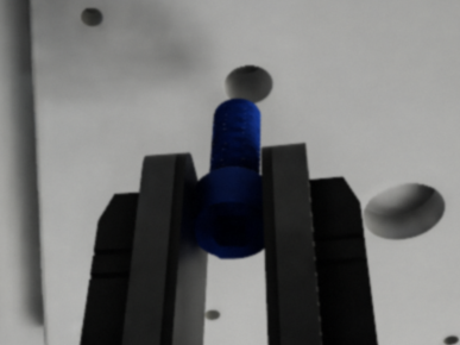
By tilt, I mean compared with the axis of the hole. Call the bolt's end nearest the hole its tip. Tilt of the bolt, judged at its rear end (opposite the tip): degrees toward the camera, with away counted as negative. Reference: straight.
2.3°

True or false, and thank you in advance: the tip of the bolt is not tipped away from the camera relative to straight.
False

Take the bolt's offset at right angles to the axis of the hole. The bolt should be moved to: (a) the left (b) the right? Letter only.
b

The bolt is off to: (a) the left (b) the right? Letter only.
a

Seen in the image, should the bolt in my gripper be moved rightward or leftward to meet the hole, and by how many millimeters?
Rightward, 2.6 mm

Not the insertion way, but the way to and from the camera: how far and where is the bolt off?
2.1 mm too close to the camera

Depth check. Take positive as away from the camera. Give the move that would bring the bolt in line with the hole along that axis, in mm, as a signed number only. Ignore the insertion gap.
+2.1

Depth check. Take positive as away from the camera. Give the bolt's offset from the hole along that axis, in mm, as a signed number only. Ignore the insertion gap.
-2.1

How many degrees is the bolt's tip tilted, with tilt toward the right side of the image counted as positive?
5.2°
